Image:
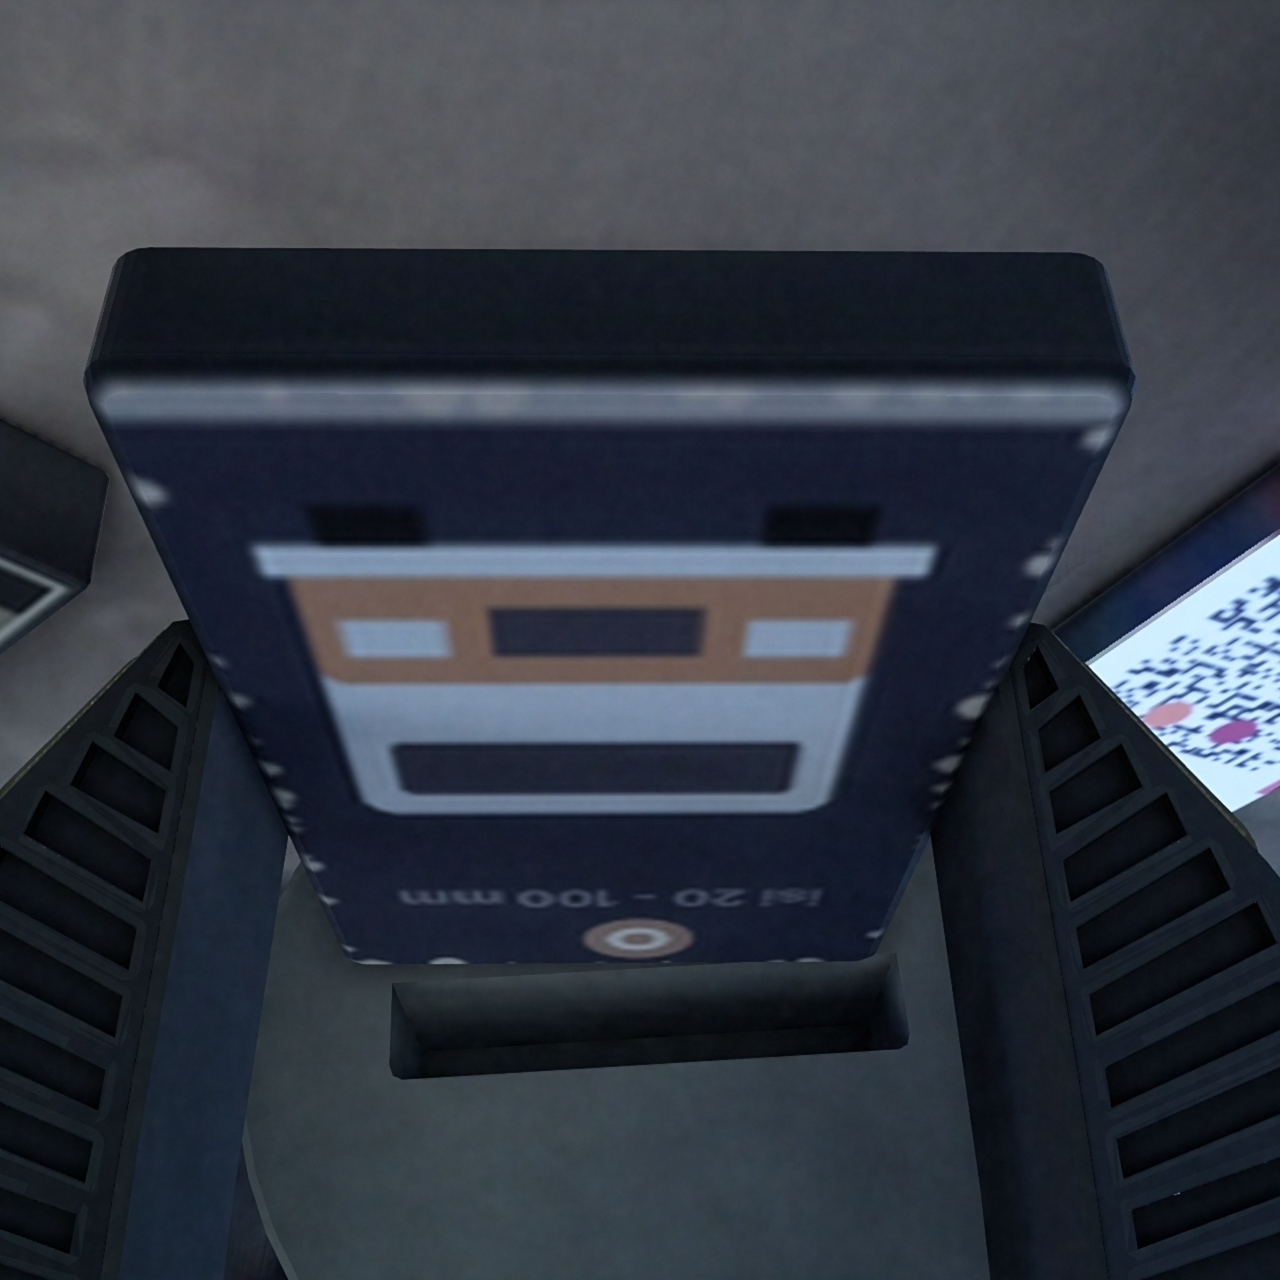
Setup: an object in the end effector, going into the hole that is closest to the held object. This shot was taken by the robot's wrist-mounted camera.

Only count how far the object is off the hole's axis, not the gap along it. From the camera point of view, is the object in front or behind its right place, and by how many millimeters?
Behind, 6.3 mm

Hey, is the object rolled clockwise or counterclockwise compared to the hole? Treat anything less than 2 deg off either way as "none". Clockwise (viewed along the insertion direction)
clockwise

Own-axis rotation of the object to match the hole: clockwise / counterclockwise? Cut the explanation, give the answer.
counterclockwise

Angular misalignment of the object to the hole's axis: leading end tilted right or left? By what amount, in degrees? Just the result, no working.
1 deg left

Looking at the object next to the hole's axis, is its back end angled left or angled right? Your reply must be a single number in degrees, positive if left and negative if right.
-1

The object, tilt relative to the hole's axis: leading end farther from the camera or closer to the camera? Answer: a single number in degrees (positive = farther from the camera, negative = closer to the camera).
1

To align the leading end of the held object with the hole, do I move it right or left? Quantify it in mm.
4.2 mm right

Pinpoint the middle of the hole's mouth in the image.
(648, 1015)

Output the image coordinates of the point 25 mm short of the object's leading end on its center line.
(611, 833)

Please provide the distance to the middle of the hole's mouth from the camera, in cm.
17.2 cm

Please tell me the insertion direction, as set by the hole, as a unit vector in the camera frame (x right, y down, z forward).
[0.00, 0.54, 0.84]

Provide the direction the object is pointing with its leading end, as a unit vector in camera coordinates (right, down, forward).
[-0.02, 0.54, 0.84]

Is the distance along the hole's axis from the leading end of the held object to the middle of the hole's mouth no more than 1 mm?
no

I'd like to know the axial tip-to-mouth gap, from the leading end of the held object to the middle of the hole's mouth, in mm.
12.8

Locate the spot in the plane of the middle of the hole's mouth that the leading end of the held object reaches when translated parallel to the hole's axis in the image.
(613, 964)
